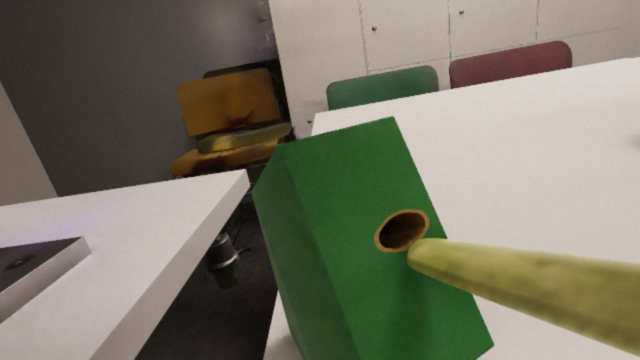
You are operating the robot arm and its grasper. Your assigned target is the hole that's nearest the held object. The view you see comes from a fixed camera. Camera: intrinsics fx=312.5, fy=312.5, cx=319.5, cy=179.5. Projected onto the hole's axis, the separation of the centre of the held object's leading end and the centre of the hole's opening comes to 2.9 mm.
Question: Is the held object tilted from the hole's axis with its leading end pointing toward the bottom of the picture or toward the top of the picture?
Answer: Up
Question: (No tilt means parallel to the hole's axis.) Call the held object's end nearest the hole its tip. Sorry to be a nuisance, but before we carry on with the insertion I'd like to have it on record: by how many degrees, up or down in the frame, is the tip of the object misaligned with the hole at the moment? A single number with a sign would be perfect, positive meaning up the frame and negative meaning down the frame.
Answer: +8°
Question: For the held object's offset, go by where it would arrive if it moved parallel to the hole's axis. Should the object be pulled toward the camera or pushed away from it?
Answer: pulled
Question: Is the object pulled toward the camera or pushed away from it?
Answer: pushed
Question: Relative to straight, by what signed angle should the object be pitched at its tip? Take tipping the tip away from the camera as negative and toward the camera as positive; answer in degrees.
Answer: +12°
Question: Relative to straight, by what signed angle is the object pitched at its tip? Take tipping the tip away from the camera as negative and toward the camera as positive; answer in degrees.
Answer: -12°
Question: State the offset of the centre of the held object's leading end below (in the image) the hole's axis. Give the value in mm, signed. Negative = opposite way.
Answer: 6.4
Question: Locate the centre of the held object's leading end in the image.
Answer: (422, 252)
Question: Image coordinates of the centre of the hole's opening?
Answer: (402, 230)
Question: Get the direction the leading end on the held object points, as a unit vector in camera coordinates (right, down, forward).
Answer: [-0.16, 0.11, 0.98]
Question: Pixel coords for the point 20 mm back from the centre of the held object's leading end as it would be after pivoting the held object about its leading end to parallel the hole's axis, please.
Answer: (483, 246)
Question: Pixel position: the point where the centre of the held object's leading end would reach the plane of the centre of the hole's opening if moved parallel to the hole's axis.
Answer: (415, 252)
